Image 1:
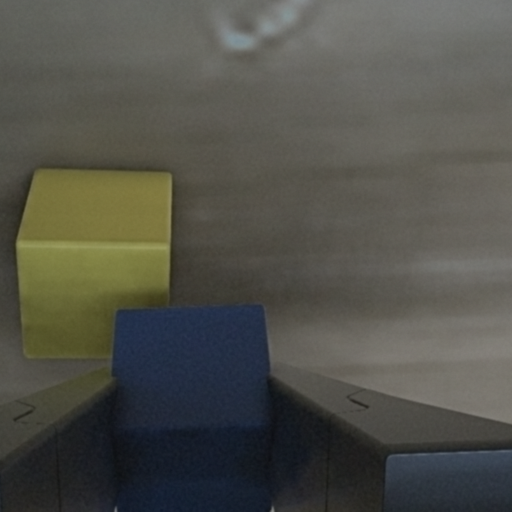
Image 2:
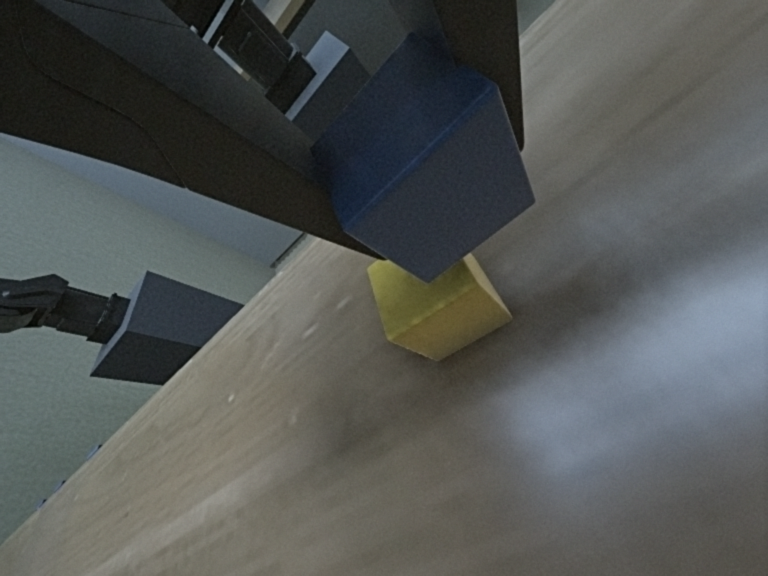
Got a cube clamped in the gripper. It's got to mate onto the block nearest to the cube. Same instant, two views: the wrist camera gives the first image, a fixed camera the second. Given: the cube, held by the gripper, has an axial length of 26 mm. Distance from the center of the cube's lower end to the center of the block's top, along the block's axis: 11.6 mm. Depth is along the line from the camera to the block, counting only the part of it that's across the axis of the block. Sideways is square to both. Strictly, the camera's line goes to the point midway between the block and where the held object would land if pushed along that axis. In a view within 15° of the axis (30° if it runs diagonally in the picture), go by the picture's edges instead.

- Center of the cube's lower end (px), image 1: [192, 352]
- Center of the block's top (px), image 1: [94, 304]
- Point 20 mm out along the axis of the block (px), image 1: [85, 378]
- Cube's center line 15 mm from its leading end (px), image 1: [193, 420]
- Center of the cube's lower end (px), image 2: [449, 210]
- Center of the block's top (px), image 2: [411, 274]
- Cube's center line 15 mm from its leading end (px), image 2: [414, 168]
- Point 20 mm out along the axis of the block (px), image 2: [362, 237]
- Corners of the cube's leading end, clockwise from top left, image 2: [385, 215], [469, 139], [539, 202], [427, 286]
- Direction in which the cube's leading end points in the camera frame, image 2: [0.58, 0.29, 0.76]
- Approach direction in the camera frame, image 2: [0.62, 0.38, 0.69]
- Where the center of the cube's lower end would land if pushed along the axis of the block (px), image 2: [471, 236]
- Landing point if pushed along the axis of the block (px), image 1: [191, 311]
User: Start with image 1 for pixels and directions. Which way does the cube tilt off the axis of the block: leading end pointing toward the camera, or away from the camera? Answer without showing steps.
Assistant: Toward
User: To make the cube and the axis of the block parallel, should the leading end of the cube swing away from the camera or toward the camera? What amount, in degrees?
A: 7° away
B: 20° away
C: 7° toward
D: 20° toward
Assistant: A
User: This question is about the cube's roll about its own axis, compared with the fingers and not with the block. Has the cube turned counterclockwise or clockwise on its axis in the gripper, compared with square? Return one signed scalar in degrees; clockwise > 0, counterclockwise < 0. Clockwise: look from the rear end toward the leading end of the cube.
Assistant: -1
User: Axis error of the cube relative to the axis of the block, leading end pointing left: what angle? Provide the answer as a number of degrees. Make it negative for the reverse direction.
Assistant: +1
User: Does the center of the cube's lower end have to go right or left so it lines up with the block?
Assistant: Left
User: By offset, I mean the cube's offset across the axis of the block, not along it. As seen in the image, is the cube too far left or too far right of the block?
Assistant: Too far right
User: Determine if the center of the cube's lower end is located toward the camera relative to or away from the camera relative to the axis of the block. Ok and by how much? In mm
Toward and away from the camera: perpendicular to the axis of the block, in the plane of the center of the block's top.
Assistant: 0.8 mm away
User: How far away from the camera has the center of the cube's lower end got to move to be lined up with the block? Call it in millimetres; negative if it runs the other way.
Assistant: -0.8
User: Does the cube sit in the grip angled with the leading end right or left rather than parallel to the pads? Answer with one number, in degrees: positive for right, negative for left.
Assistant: 0
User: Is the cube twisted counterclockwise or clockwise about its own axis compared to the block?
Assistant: Counterclockwise
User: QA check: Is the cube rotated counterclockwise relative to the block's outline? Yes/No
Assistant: Yes
